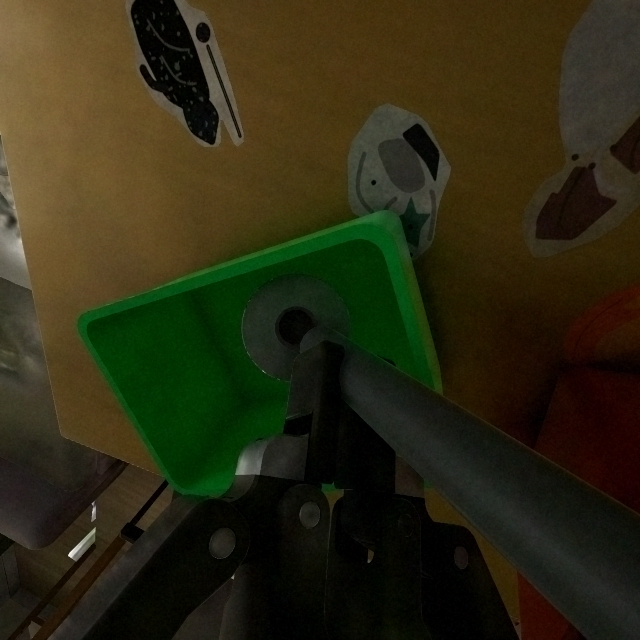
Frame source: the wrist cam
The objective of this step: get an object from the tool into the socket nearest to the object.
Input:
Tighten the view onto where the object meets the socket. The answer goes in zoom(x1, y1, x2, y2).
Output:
zoom(250, 260, 430, 440)
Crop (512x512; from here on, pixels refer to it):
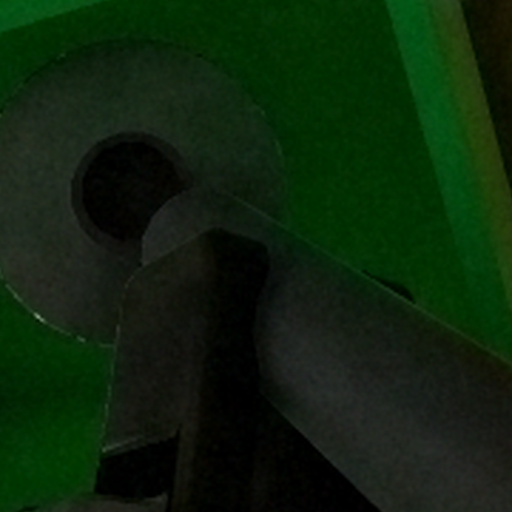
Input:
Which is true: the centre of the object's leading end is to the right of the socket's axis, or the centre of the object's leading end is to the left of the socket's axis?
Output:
Right
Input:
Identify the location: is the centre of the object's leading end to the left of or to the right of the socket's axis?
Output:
Right
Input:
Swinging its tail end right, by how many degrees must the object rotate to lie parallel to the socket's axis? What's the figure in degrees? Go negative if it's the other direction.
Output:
-17.7
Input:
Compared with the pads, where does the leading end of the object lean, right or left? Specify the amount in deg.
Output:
1.1° left
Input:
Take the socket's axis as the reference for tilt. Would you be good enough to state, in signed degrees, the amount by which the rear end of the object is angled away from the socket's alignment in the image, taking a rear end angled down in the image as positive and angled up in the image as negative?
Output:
+13.3°
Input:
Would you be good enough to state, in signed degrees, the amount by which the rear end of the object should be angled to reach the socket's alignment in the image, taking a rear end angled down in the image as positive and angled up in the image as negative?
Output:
-13.3°
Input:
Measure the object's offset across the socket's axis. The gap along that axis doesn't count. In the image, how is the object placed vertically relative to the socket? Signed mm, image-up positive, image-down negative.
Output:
-7 mm
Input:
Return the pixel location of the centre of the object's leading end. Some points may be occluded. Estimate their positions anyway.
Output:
(195, 244)
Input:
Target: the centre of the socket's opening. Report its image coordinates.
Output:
(133, 193)
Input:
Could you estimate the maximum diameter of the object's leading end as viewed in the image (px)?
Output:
123
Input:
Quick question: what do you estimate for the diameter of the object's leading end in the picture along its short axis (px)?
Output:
107
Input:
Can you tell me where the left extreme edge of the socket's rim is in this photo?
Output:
(70, 193)
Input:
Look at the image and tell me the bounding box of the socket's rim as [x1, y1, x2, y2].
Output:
[71, 132, 194, 254]
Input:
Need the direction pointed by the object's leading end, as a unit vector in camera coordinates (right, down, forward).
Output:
[-0.37, -0.22, 0.90]
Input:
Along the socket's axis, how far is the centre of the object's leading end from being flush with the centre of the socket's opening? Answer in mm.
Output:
Unclear when looking along the axis: roughly 2 to 17 mm. A side view would help.
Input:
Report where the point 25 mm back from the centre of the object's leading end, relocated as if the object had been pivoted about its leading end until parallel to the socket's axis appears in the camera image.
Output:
(212, 258)
